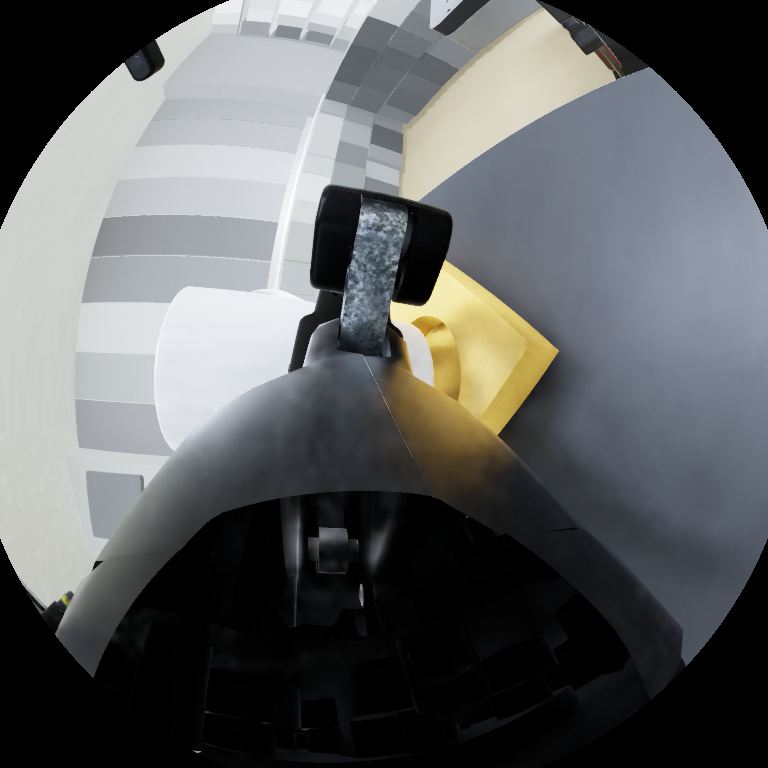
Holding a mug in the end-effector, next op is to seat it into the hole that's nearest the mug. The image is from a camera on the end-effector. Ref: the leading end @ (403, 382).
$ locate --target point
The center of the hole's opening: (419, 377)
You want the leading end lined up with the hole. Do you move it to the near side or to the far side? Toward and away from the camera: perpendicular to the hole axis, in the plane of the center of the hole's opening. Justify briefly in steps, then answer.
Leading end at (403, 382), hole at (419, 377)
Gap along the axis ≈ 8.7 mm
Pushed straight in, it lands at (416, 383)
Its miss has a component of 3.1 px to the far side
Scale that way ≈ 0.88 px/mm
Offset = 3.1 / 0.88 = 3.5 mm
Final answer: near side

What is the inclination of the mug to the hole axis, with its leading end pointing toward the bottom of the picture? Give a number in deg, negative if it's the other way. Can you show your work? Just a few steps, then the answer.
Leading end at (403, 382)
50 mm back along its center line: (320, 377)
If it were straight, that would be at (321, 378)
The difference has a component of 0.7 px toward the top of the picture
At about 1.87 px/mm, that's 0.7 / 1.87 = 0.4 mm
Its back end leans asin(0.4 / 50) = 0° that way
Final answer: 0

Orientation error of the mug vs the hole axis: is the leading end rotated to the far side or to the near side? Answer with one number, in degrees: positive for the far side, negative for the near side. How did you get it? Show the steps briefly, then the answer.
If it were straight, the mug would be seen about 60° from end-on
It's seen about 64° from end-on
Its back end leans 64 - 60 = 4° to the far side, so its leading end points to the near side
Final answer: -4
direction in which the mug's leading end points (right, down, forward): [0.92, 0.05, 0.38]
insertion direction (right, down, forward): [0.90, 0.04, 0.43]
